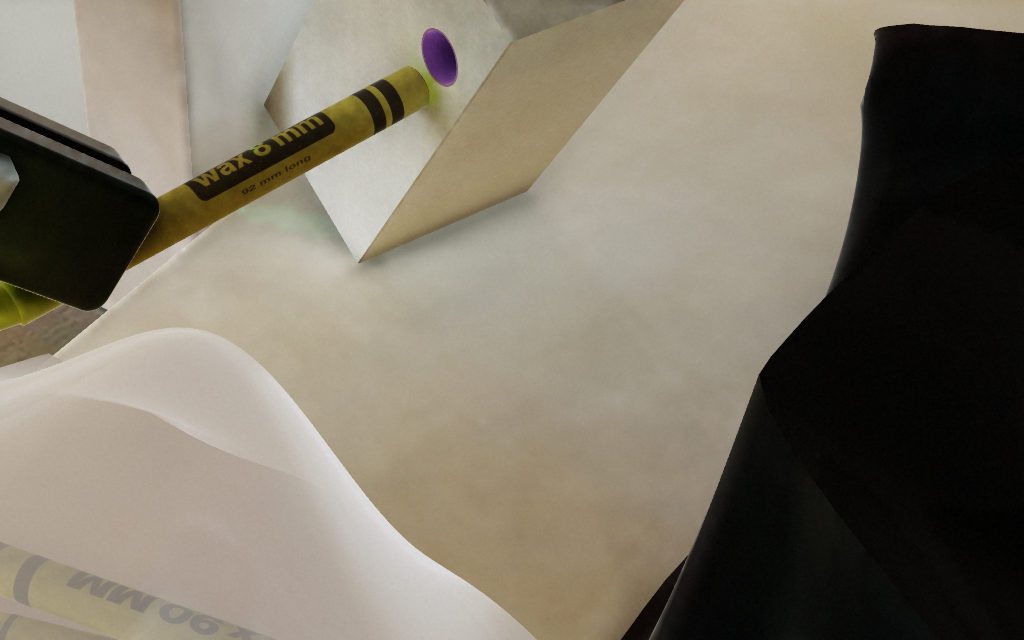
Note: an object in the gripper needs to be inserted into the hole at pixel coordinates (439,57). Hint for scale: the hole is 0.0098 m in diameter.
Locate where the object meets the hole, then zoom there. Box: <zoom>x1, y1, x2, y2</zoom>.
<zoom>280, 0, 530, 250</zoom>
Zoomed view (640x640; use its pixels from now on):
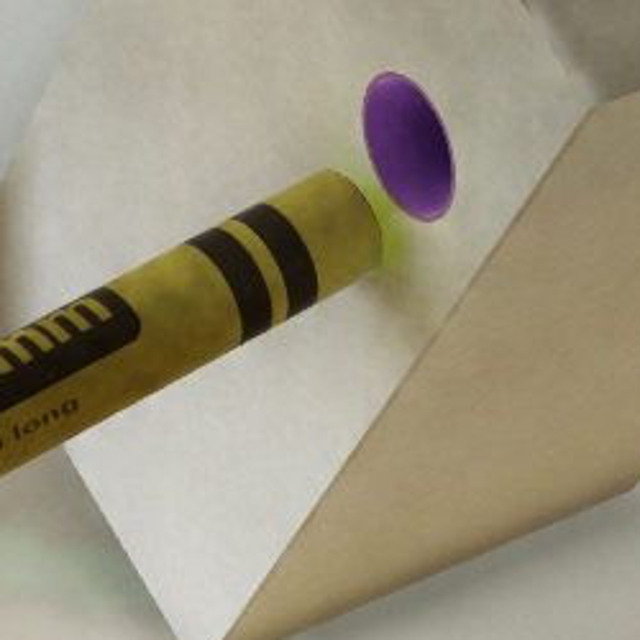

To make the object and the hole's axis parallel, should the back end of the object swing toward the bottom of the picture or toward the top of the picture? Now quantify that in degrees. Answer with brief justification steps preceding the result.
Leading end at (350, 219)
20 mm back along its center line: (121, 342)
If it were straight, that would be at (113, 307)
The difference has a component of 35.8 px toward the bottom of the picture
At about 14.87 px/mm, that's 35.8 / 14.87 = 2.4 mm
Its back end leans asin(2.4 / 20) = 7° that way, so its leading end points toward the top of the picture
Answer: up, 7 degrees

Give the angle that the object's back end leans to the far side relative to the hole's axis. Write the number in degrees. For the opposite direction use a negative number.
3

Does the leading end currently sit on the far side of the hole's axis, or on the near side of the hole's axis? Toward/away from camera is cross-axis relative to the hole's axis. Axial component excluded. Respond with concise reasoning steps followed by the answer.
Leading end at (350, 219), hole at (408, 147)
Gap along the axis ≈ 0.9 mm
Pushed straight in, it lands at (360, 215)
Its miss has a component of 68.2 px to the far side
Scale that way ≈ 7.53 px/mm
Offset = 68.2 / 7.53 = 9.1 mm
Answer: far side
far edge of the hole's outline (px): (373, 160)
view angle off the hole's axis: 58 degrees
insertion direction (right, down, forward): [0.78, -0.37, 0.51]
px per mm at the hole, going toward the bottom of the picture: 14.8
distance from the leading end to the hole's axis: 9.6 mm
